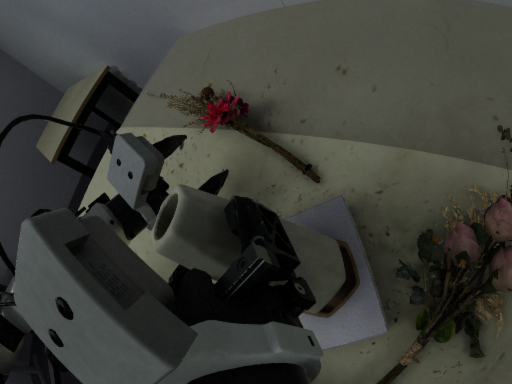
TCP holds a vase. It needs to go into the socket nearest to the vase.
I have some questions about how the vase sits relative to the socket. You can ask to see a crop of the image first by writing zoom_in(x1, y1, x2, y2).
zoom_in(130, 94, 420, 384)
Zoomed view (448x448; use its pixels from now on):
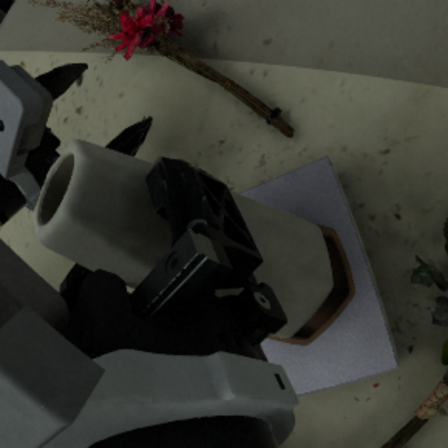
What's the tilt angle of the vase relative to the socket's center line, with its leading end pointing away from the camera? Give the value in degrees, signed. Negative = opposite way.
-22
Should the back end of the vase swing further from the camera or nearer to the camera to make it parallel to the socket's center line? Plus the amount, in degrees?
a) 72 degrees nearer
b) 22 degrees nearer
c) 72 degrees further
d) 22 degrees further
b
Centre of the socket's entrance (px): (289, 280)
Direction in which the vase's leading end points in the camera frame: [0.74, 0.42, 0.52]
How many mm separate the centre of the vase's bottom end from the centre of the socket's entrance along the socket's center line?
Hard to tell at this size: roughly 7 to 33 mm. A closer look would help.
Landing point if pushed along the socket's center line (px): (288, 280)
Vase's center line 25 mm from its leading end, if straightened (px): (268, 274)
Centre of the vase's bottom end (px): (281, 278)
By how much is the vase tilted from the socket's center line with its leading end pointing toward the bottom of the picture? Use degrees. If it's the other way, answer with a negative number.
1
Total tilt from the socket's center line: 22 degrees
